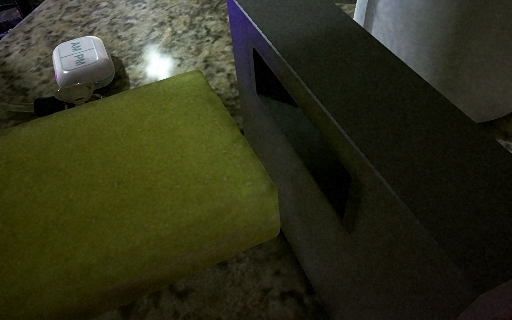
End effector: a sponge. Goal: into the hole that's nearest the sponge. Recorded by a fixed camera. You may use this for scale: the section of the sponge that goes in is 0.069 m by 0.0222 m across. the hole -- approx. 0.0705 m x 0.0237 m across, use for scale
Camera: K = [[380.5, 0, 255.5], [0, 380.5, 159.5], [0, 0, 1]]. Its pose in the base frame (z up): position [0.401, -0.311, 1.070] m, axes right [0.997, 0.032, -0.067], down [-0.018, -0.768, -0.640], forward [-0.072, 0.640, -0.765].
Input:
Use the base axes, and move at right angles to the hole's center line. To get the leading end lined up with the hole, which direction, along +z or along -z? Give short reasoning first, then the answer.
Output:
Move down in the image ≈ 1.8 mm, along [0.31, -0.67, -0.67]
Move farther from the camera ≈ 0.7 mm, along [-0.28, 0.61, -0.74]
z: 1.8 × -0.67 + 0.7 × -0.74 = -1.7 mm
=> -z

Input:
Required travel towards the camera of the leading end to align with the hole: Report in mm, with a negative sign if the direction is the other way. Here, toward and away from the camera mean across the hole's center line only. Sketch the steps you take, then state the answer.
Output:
Leading end at (237, 139), hole at (293, 125)
Gap along the axis ≈ 20.7 mm
Pushed straight in, it lands at (292, 119)
Its miss has a component of 0.7 px closer to the camera
Scale that way ≈ 0.93 px/mm
Offset = 0.7 / 0.93 = 0.8 mm
=> -0.8

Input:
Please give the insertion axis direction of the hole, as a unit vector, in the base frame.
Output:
[0.91, 0.42, 0.00]

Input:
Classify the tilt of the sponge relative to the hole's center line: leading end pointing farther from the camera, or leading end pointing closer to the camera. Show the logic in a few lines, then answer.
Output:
If it were straight, the sponge would be seen about 80° from end-on
It's seen about 78° from end-on
Its tail end leans 80 - 78 = 2° closer to the camera, so its leading end points farther from the camera
=> Farther

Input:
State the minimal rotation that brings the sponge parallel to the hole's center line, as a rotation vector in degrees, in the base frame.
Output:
[0, -1, -2]

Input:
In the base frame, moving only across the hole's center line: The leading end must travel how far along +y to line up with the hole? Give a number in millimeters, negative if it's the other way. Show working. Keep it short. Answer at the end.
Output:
Move down in the image ≈ 1.8 mm, along [0.31, -0.67, -0.67]
Move farther from the camera ≈ 0.7 mm, along [-0.28, 0.61, -0.74]
y: 1.8 × -0.67 + 0.7 × 0.61 = -0.8 mm
=> -0.8

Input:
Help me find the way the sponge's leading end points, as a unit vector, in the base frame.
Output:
[0.89, 0.45, -0.01]

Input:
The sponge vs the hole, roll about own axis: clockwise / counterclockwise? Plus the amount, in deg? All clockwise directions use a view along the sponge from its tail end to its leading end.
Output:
5 deg counterclockwise
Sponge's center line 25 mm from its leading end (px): (166, 165)
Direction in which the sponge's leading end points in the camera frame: [0.91, -0.35, 0.23]
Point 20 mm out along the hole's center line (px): (240, 143)
